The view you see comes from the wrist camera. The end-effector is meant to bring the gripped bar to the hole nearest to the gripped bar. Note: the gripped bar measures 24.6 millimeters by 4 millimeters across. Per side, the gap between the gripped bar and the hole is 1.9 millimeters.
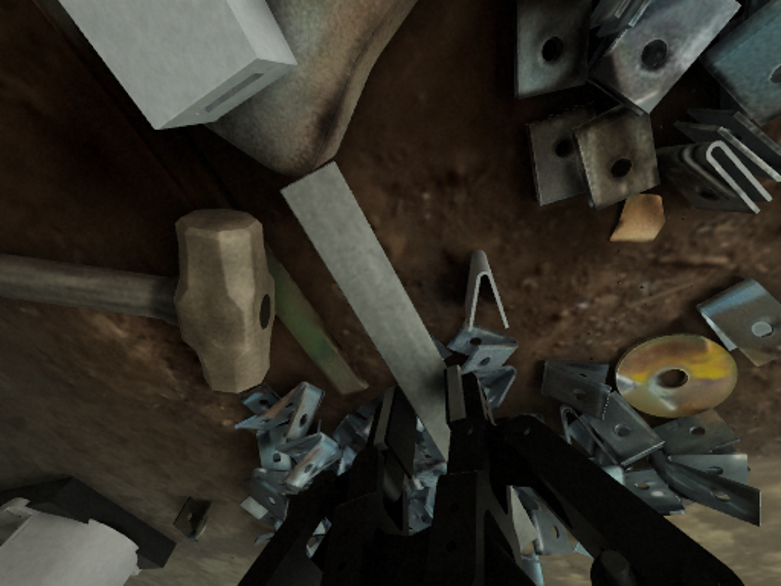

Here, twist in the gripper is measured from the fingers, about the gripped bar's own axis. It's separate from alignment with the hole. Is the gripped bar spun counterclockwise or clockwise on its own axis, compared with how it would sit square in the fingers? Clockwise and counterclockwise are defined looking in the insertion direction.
Clockwise

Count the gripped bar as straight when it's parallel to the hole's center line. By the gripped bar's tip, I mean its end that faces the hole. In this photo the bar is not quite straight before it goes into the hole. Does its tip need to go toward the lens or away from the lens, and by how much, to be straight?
Toward the lens, 10°

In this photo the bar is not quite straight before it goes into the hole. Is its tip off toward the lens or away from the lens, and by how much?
Away from the lens, 10°

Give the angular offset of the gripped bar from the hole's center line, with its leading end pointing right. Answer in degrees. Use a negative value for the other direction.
0

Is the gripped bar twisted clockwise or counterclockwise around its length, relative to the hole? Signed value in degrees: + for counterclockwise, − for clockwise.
-27

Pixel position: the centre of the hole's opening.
(228, 94)

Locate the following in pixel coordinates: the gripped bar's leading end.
(307, 175)

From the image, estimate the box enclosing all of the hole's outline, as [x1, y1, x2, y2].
[193, 73, 264, 115]

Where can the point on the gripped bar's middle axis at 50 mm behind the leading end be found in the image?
(368, 282)

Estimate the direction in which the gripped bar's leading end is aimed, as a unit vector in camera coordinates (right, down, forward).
[-0.47, -0.84, -0.28]

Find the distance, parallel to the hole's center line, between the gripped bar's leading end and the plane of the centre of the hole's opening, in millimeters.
35 mm

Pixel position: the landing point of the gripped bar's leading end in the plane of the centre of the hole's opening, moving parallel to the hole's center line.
(252, 81)

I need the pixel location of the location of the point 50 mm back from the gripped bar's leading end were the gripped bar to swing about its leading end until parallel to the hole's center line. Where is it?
(366, 277)
